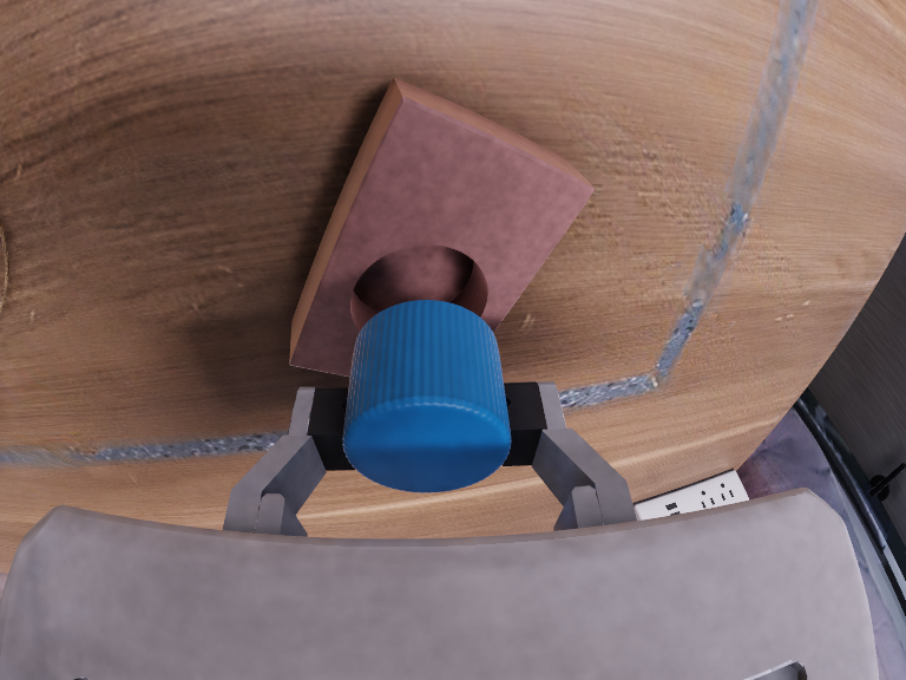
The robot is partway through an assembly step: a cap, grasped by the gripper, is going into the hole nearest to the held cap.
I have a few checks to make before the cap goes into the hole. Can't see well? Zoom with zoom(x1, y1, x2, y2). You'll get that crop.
zoom(280, 150, 660, 530)
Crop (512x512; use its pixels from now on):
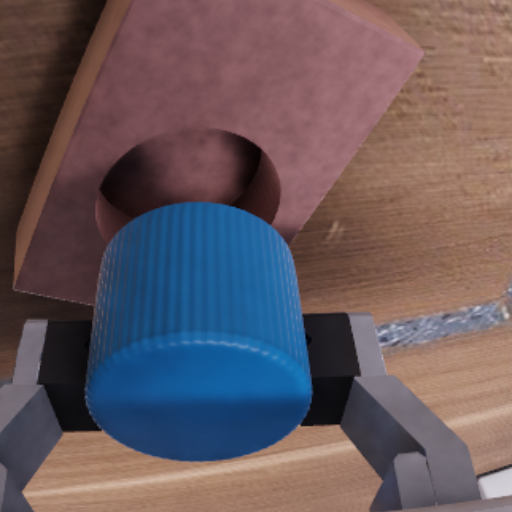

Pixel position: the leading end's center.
(197, 279)

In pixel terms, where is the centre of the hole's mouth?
(189, 207)

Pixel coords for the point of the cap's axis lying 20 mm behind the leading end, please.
(198, 352)

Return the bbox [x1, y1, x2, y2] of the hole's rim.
[95, 127, 280, 273]

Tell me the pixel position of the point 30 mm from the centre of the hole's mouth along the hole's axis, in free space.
(211, 297)

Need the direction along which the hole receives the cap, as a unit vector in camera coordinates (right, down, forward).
[-0.21, -0.69, 0.69]

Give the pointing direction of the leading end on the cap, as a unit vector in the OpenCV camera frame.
[-0.05, -0.68, 0.73]

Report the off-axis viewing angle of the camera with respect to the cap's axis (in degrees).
45

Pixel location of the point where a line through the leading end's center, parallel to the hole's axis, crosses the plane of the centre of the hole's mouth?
(179, 201)

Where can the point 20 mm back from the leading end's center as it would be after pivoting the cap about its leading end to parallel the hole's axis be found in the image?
(215, 353)

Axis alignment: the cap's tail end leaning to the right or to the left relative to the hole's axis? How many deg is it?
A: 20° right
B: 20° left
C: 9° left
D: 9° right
C

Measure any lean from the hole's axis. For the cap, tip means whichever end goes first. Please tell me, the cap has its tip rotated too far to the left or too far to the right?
Too far to the right.

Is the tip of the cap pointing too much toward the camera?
No

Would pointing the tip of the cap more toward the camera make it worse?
No

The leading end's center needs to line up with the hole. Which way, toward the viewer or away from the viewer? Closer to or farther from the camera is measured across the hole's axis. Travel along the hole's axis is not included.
Away

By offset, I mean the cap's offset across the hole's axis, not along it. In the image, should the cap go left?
No

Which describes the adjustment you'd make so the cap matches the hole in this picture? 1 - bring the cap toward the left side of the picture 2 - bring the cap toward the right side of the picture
2
